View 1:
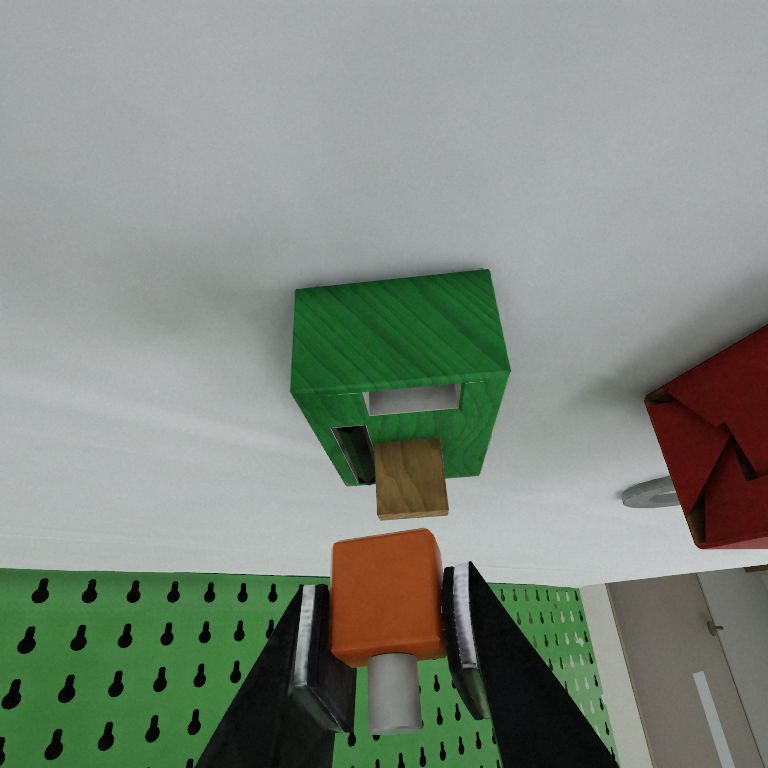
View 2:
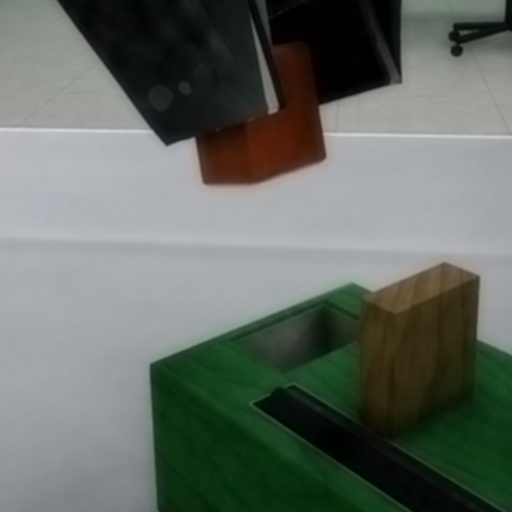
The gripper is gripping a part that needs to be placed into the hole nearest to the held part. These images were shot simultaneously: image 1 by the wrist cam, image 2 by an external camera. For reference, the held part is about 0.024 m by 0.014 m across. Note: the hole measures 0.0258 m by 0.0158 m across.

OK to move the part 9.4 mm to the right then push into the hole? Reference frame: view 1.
Not yet. Tilt the part's tail end 14° away from the viewer, pivoting on its leading end. Twist it 8° clockwise, as seen from its tail end. Then make that move, and slide it straight in.
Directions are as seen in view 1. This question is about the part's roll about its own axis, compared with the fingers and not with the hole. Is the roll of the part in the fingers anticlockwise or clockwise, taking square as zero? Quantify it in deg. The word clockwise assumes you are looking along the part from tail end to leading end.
Anticlockwise, 1°
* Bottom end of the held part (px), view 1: (386, 542)
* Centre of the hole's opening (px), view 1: (412, 402)
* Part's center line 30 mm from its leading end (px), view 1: (393, 693)
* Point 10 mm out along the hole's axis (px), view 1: (416, 436)
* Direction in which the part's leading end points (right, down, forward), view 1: [-0.04, -0.74, 0.67]
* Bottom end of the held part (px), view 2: (266, 175)
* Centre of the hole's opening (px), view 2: (305, 333)
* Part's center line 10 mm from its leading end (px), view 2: (258, 123)
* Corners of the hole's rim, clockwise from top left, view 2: (230, 339), (324, 300), (380, 328), (284, 371)
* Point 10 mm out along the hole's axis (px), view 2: (305, 289)
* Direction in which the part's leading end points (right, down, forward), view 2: [0.17, 0.98, 0.09]
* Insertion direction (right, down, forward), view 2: [0.04, 0.96, 0.29]
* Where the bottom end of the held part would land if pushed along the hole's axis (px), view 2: (269, 347)
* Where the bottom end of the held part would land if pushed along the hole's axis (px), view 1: (378, 404)
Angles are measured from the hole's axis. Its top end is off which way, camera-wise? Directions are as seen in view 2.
Away from the camera.
